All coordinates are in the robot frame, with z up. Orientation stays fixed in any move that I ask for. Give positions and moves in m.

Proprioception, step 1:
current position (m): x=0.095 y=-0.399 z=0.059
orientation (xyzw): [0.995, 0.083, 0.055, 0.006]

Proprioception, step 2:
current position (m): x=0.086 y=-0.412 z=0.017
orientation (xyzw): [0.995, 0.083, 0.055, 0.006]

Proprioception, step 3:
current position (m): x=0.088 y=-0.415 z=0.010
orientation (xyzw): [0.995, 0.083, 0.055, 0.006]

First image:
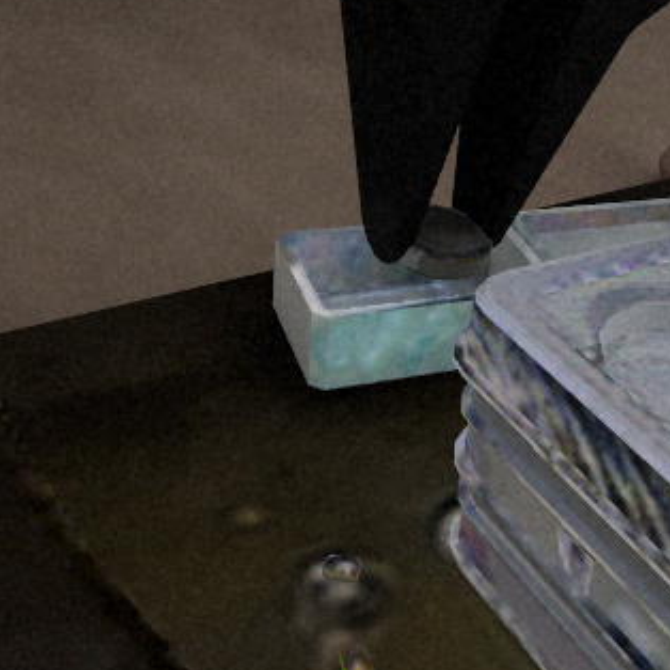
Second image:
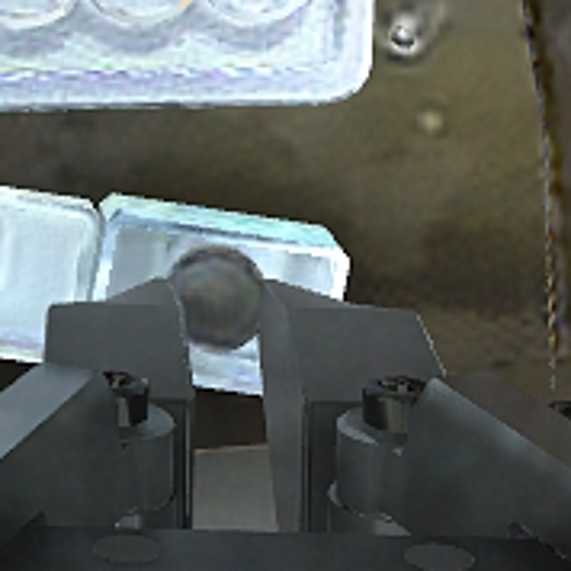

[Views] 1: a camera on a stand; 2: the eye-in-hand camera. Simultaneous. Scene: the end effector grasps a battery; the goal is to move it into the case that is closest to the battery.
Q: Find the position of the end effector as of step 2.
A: x=0.086 y=-0.412 z=0.017
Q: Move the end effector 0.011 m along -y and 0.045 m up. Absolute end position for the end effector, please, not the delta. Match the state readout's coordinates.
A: x=0.088 y=-0.426 z=0.055
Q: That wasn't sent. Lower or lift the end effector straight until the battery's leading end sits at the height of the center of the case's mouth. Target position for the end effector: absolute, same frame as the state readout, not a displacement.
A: x=0.088 y=-0.415 z=0.008
